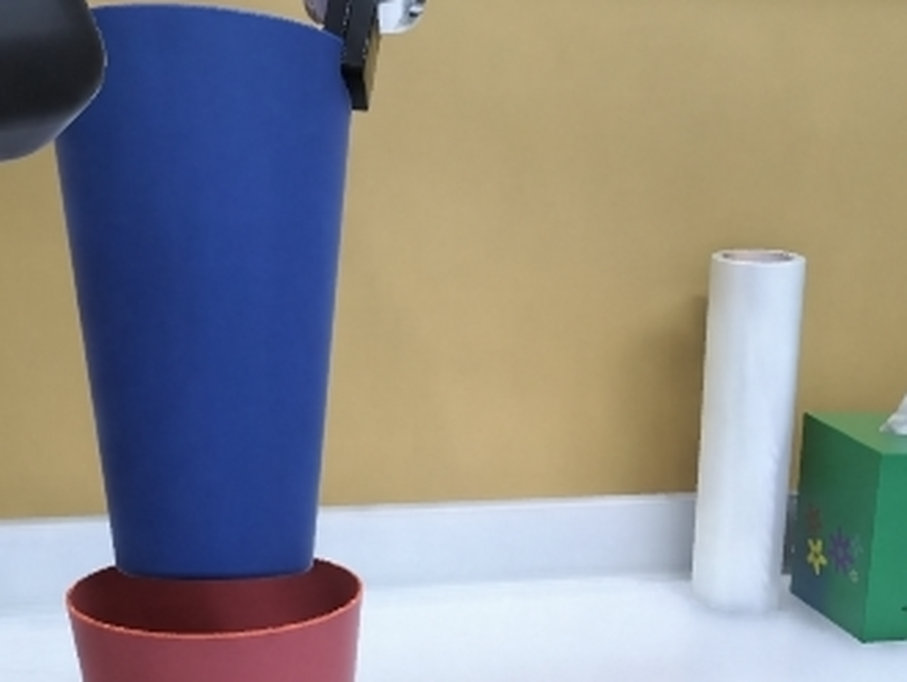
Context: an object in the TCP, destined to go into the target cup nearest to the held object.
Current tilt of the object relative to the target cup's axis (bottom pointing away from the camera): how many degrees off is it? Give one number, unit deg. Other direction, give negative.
-11
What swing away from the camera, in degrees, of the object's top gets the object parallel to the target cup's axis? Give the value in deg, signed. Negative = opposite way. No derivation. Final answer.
-11
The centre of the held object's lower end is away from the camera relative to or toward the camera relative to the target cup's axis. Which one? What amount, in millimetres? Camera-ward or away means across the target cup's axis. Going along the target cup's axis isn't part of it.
Hard to tell from this view: probably between 10.0 mm toward and 2.0 mm away. I'd look again from closer, or from another side.
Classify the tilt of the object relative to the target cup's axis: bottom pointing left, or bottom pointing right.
Left
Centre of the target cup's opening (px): (217, 590)
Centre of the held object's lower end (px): (216, 571)
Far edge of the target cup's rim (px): (215, 551)
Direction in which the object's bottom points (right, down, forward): [-0.01, 0.99, 0.17]
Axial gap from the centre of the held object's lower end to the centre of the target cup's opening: 5.8 mm
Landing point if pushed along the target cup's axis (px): (217, 589)
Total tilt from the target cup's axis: 12°
